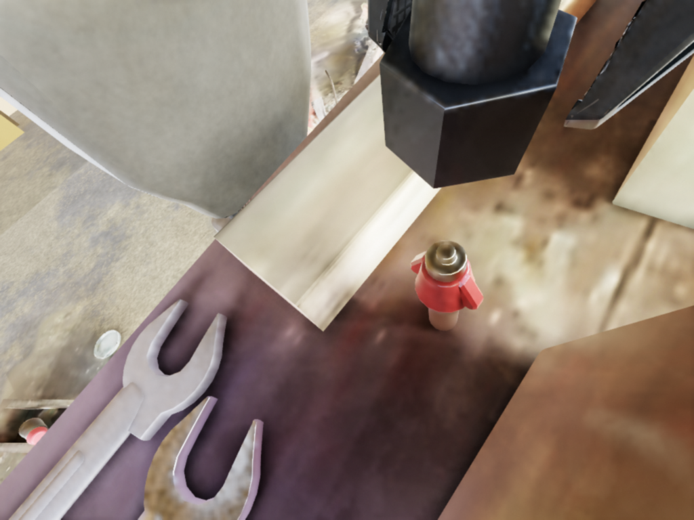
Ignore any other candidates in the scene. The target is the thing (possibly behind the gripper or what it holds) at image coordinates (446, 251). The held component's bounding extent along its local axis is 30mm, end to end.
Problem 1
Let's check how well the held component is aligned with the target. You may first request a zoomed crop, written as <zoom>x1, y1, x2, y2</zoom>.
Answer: <zoom>250, 0, 610, 360</zoom>
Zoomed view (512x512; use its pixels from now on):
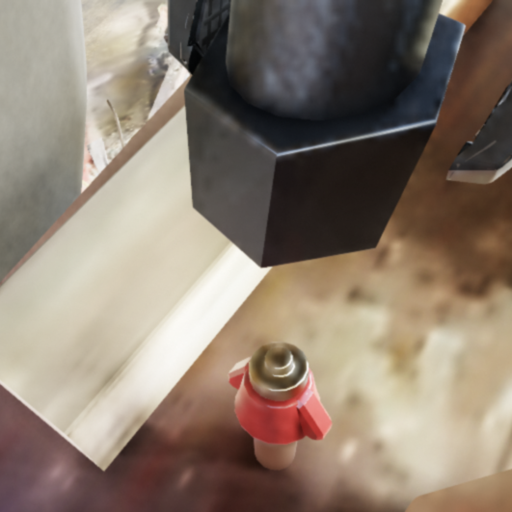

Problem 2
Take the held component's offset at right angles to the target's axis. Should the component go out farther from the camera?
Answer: No

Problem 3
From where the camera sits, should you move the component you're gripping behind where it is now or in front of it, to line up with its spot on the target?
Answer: In front

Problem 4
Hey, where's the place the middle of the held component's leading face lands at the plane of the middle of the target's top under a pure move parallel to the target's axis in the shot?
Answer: (284, 338)

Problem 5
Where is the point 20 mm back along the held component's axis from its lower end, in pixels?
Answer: (330, 4)

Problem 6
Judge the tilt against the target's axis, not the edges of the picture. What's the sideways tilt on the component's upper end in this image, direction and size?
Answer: Right, 5.6°

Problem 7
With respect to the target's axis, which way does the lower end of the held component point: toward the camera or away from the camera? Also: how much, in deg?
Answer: away, 4.9°

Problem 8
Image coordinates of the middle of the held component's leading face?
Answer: (293, 190)

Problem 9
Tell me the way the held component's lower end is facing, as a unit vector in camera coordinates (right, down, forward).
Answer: [0.17, 0.40, 0.90]
